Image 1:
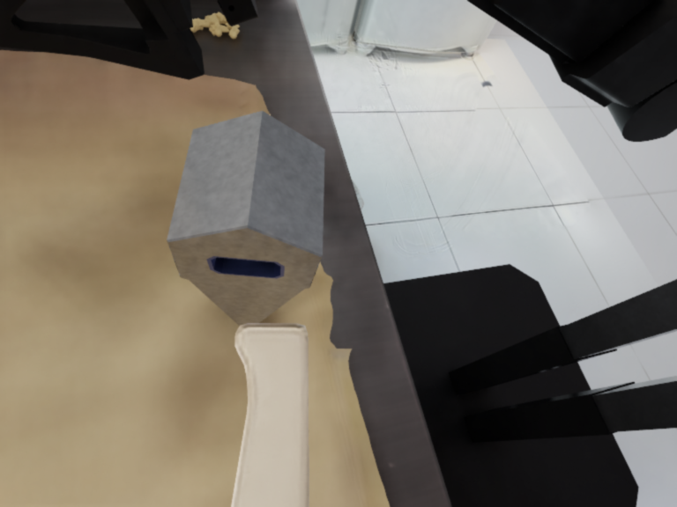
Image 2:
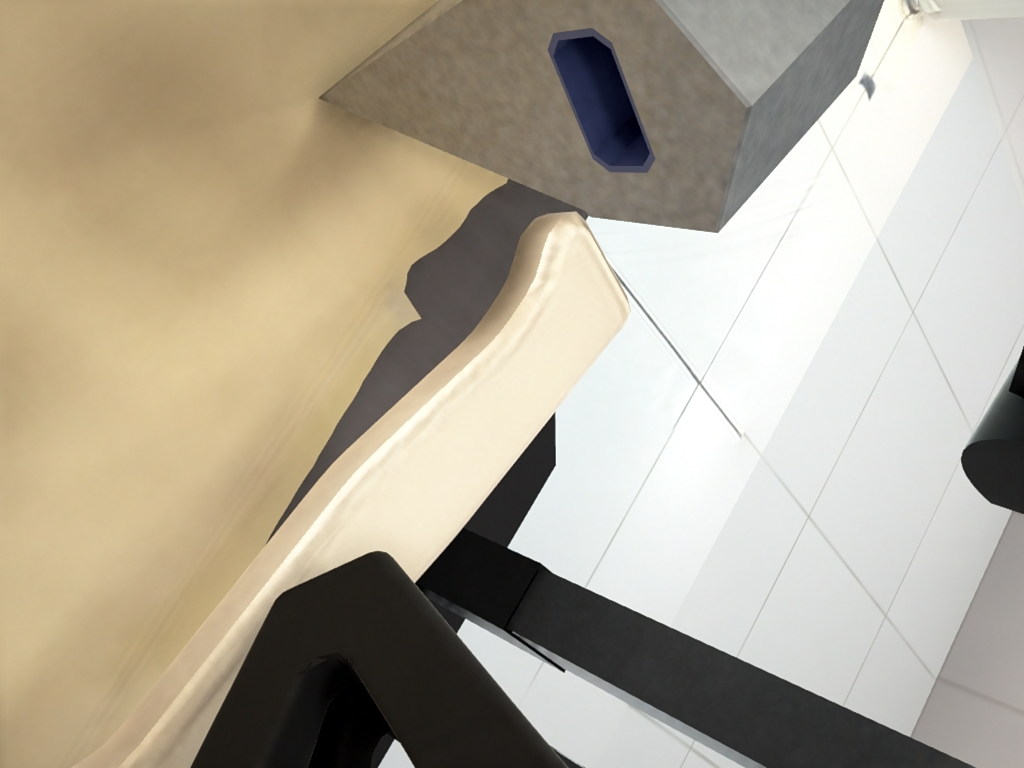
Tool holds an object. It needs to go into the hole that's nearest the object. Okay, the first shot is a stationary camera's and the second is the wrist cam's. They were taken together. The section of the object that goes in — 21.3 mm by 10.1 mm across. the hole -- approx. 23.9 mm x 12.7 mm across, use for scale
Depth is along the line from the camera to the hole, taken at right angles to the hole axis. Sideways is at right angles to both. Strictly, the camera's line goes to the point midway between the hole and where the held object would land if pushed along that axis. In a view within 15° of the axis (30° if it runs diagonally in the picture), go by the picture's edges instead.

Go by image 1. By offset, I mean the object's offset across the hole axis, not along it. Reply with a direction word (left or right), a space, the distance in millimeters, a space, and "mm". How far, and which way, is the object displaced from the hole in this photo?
right 10 mm
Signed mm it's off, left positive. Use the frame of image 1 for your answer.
-10 mm
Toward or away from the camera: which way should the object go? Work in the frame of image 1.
Away from the camera
